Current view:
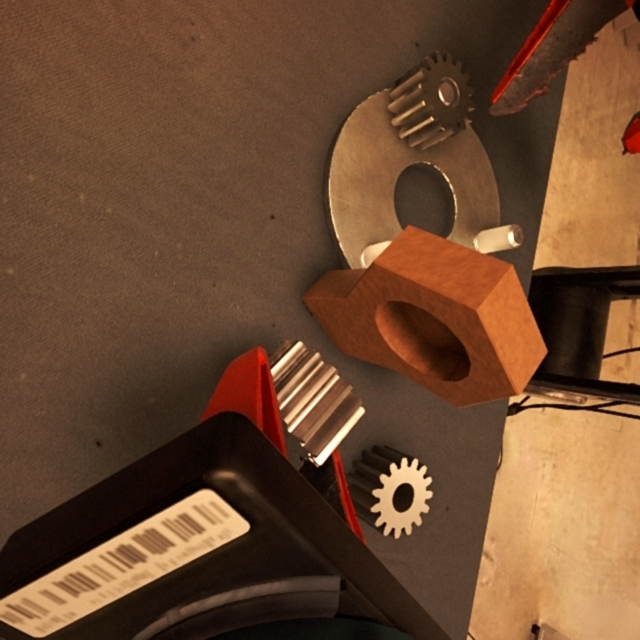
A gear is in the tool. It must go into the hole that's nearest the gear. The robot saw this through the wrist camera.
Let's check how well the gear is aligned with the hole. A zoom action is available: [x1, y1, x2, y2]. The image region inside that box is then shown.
[210, 190, 540, 520]
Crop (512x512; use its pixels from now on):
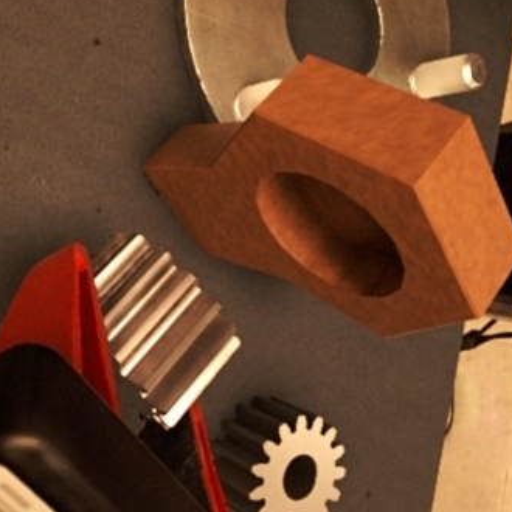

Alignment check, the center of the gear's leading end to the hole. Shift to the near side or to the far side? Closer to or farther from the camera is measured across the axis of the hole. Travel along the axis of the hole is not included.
near side

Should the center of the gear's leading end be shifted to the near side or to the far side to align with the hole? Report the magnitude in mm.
9.1 mm to the near side
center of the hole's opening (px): x=325, y=236
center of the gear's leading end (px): x=173, y=290
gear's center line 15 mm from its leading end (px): x=133, y=334
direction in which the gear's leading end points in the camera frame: [0.65, -0.66, 0.37]
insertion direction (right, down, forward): [0.65, -0.66, 0.37]
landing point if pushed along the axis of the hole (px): x=256, y=199
